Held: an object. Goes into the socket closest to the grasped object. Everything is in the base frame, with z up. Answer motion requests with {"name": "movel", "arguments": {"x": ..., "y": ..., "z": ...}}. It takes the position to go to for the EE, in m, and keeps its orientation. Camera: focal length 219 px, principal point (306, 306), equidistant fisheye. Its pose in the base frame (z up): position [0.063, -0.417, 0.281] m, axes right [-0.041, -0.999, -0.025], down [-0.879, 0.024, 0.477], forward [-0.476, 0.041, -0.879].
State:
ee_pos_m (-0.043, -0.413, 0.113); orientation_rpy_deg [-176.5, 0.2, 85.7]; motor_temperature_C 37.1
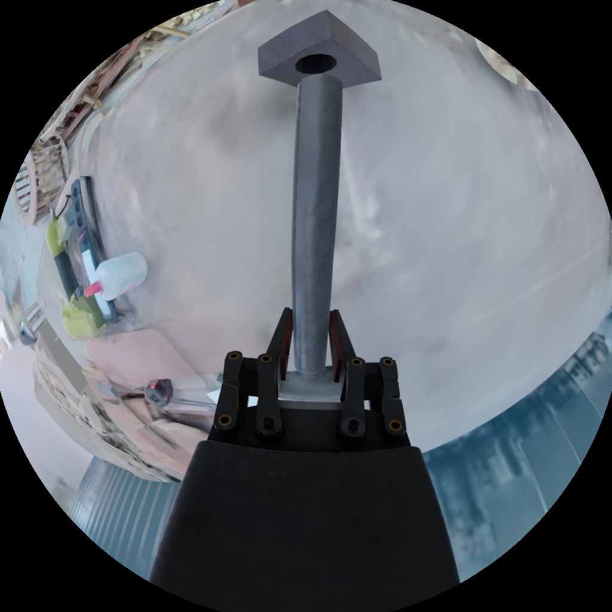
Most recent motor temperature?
37.1 C

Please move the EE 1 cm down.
{"name": "movel", "arguments": {"x": -0.043, "y": -0.413, "z": 0.103}}
